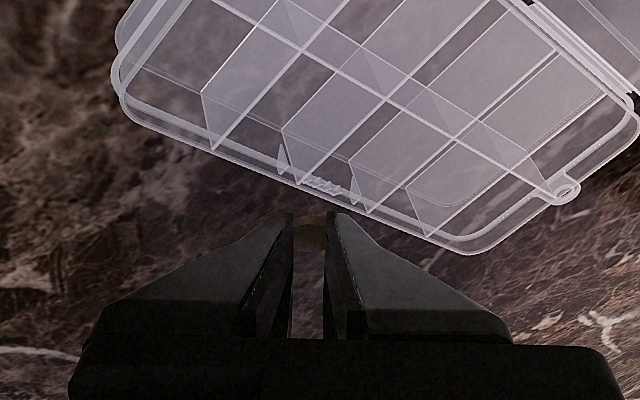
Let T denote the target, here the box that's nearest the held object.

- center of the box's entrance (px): [375, 162]
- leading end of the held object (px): [310, 224]
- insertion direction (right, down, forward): [-0.25, -0.74, 0.62]
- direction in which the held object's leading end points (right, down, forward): [0.02, -0.78, 0.62]
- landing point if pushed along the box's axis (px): [307, 214]

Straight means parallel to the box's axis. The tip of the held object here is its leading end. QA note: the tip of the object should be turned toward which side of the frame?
Left

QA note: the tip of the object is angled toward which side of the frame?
Right

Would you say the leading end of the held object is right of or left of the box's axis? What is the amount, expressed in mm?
left, 20 mm

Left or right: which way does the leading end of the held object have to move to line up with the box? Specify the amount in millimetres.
right, 20 mm

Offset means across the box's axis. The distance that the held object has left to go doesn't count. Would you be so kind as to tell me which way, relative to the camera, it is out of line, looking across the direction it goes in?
Away from the camera

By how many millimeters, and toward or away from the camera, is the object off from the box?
11 mm away from the camera.
